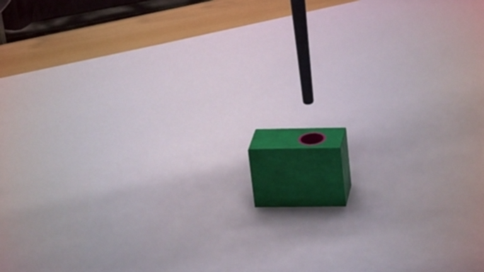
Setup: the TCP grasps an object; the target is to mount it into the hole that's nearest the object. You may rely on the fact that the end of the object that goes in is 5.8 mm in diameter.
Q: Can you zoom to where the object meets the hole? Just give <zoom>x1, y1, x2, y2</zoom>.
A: <zoom>240, 30, 360, 150</zoom>
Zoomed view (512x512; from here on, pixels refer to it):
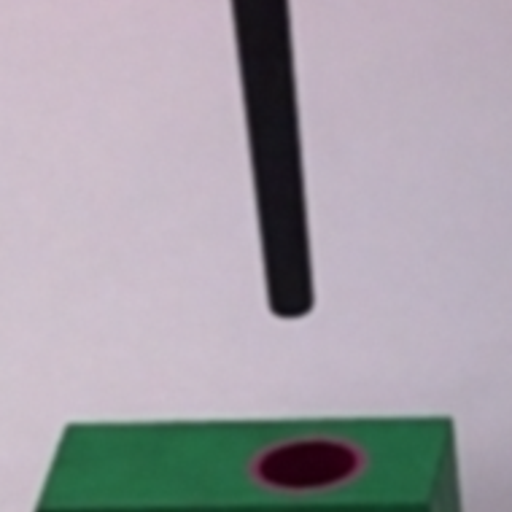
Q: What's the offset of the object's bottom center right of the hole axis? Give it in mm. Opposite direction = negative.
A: 0.0
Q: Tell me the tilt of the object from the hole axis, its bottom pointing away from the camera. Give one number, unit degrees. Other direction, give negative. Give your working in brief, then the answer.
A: Bottom at [292, 312]
30 mm back along its center line: [267, 76]
If it were straight, that would be at [268, 74]
The difference has a component of 1.1 px towards the camera
At about 3.62 px/mm, that's 1.1 / 3.62 = 0.3 mm
Its tail end leans asin(0.3 / 30) = 1° that way, so its bottom points away from the camera
Answer: 1
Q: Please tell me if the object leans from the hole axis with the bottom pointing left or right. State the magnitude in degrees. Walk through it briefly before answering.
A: Bottom at [292, 312]
30 mm back along its center line: [267, 76]
If it were straight, that would be at [268, 74]
The difference has a component of 0.3 px left
At about 8.85 px/mm, that's 0.3 / 8.85 = 0.0 mm
Its tail end leans asin(0.0 / 30) = 0° that way
Answer: 0°
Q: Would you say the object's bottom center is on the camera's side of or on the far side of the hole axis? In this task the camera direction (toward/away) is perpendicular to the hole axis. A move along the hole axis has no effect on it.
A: camera's side
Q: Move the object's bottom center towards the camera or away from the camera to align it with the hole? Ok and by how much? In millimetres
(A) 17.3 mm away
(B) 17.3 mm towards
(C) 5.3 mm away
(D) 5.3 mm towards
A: C
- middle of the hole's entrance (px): [307, 464]
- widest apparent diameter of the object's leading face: 47 px
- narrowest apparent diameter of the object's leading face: 21 px
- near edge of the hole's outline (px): [310, 487]
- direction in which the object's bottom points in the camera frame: [0.11, 0.88, 0.46]
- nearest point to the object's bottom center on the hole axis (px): [290, 292]
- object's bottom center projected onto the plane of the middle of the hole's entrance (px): [310, 485]
